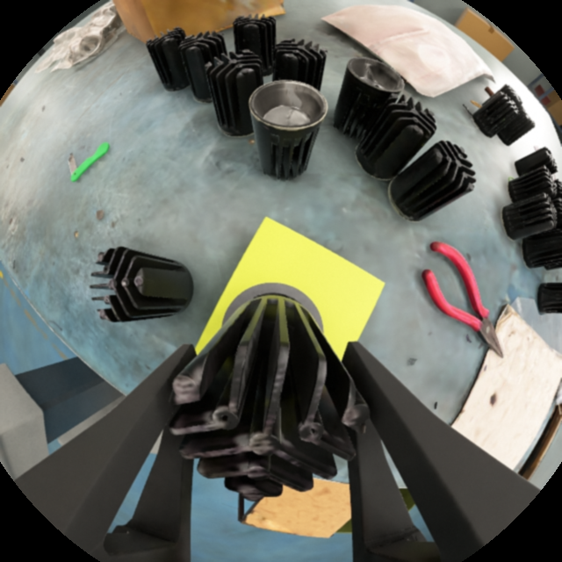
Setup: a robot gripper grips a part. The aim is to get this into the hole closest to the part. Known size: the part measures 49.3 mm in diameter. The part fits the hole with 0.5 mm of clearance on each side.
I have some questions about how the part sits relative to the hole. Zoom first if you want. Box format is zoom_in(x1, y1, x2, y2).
zoom_in(110, 220, 390, 500)
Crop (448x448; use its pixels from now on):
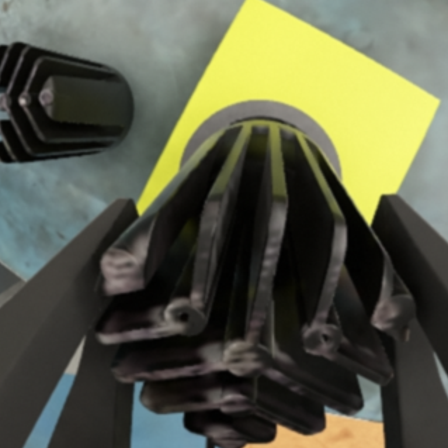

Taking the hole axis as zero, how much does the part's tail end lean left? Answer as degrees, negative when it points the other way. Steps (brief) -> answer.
Leading end at (259, 198)
50 mm back along its center line: (254, 272)
If it were straight, that would be at (258, 255)
The difference has a component of 4.1 px left
At about 5.43 px/mm, that's 4.1 / 5.43 = 0.8 mm
Its tail end leans asin(0.8 / 50) = 1° that way, so its leading end points right
So: 1

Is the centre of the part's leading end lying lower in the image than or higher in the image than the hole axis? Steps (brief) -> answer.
Leading end at (259, 198), hole at (260, 182)
Gap along the axis ≈ 22.4 mm
Pushed straight in, it lands at (259, 185)
Its miss has a component of 2.4 px down in the image
Scale that way ≈ 2.61 px/mm
Offset = 2.4 / 2.61 = 0.9 mm
So: lower

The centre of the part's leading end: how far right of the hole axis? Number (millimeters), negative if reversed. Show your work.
Leading end at (259, 198), hole at (260, 182)
Gap along the axis ≈ 22.4 mm
Pushed straight in, it lands at (259, 185)
Its miss has a component of 0.2 px left
Scale that way ≈ 2.67 px/mm
Offset = 0.2 / 2.67 = 0.1 mm
So: -0.1

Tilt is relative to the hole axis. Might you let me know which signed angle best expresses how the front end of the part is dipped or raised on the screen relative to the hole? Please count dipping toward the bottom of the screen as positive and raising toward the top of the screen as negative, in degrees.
-4°

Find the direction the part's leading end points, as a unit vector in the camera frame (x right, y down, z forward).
[-0.02, -0.02, 1.00]
